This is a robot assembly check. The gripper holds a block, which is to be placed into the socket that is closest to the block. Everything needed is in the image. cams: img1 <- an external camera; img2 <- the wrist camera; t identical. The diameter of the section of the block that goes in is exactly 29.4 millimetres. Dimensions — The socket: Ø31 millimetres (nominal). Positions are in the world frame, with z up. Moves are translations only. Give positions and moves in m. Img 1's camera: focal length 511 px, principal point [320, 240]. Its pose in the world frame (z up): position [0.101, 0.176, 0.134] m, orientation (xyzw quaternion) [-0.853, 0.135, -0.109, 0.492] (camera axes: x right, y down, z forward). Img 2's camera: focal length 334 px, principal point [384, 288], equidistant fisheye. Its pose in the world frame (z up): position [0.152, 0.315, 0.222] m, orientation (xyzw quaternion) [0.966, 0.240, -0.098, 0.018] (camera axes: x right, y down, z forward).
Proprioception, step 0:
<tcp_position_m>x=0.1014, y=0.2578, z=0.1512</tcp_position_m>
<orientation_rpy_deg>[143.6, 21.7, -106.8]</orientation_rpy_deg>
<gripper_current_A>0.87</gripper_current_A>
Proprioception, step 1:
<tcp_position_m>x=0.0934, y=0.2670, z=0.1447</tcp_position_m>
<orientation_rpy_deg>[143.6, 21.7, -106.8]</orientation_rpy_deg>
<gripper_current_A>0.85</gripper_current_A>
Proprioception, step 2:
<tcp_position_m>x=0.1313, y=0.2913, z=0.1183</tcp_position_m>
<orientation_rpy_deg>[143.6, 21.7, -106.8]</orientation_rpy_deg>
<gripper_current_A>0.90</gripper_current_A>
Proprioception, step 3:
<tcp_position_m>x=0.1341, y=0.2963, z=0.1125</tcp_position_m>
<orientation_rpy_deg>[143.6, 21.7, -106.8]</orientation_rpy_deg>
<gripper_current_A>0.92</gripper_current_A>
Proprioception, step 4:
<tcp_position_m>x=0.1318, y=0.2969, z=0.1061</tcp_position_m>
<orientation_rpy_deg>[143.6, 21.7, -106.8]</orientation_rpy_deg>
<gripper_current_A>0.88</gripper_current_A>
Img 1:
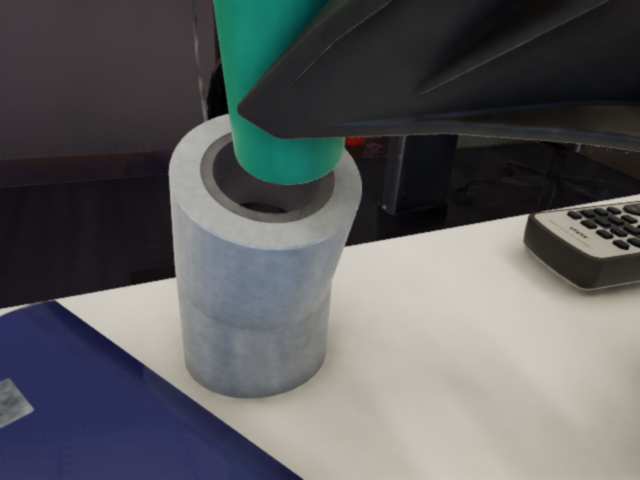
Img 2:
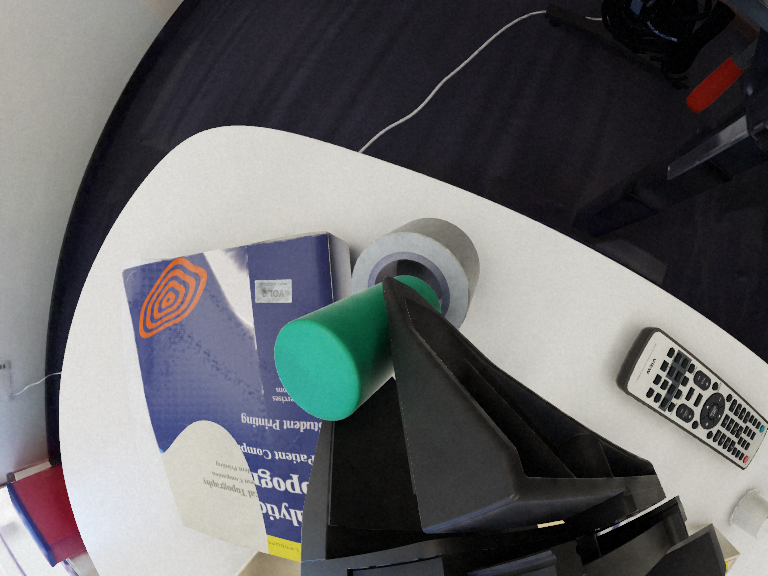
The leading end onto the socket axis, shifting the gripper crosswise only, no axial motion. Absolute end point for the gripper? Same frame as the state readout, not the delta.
x=0.1275, y=0.2981, z=0.1066
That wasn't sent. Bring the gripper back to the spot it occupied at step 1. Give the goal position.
x=0.0934, y=0.2670, z=0.1447
